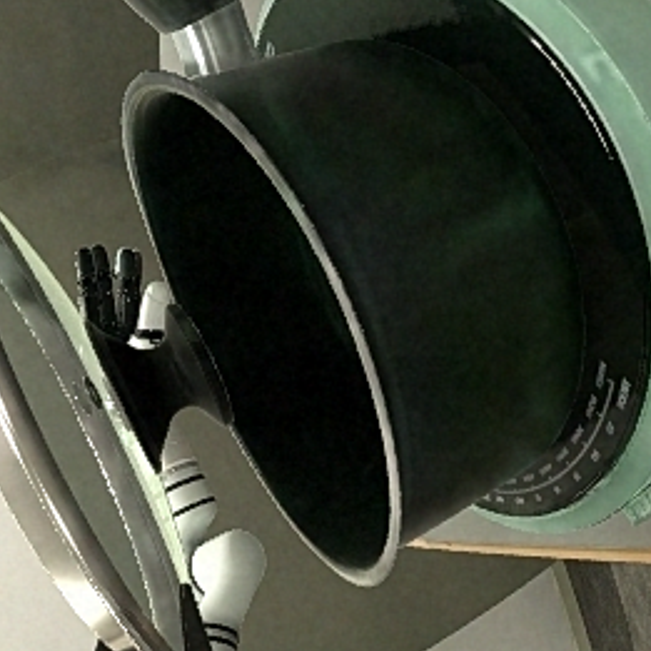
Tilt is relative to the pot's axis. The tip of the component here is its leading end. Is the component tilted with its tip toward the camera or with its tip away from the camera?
It's tilted 3° with its tip toward the camera.
